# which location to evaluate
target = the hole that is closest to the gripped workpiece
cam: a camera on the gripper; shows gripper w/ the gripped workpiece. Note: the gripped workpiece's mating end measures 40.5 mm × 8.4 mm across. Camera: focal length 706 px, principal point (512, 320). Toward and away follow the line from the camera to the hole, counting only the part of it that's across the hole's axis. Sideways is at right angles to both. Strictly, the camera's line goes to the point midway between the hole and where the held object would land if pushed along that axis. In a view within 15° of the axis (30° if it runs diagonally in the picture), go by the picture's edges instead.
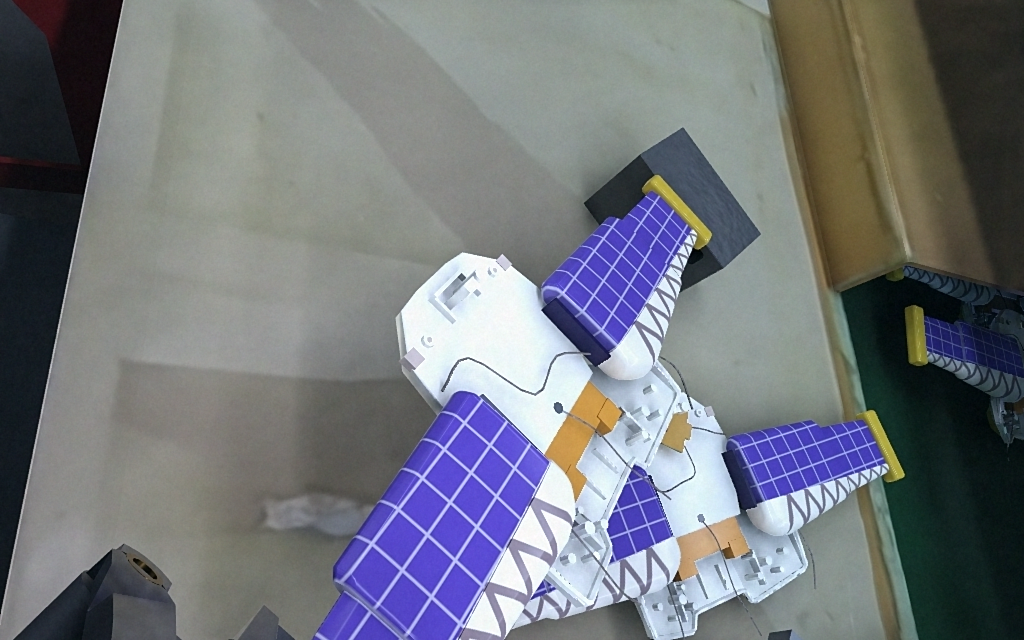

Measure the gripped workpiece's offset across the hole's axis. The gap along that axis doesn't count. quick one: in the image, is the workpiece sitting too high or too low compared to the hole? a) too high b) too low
a
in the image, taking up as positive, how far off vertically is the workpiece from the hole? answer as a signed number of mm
+5 mm
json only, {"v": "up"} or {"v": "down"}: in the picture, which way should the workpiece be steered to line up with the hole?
{"v": "down"}
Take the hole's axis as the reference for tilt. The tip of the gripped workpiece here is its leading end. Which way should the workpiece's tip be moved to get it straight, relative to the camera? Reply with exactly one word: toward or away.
toward
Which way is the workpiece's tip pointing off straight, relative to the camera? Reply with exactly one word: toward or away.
away
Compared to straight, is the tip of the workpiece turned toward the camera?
No
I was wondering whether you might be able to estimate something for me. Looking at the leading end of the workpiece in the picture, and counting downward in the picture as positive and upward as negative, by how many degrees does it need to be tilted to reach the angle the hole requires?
+10°
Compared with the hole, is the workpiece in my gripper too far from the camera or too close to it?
It's too close to the camera.
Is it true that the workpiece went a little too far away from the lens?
No
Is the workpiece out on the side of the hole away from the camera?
No
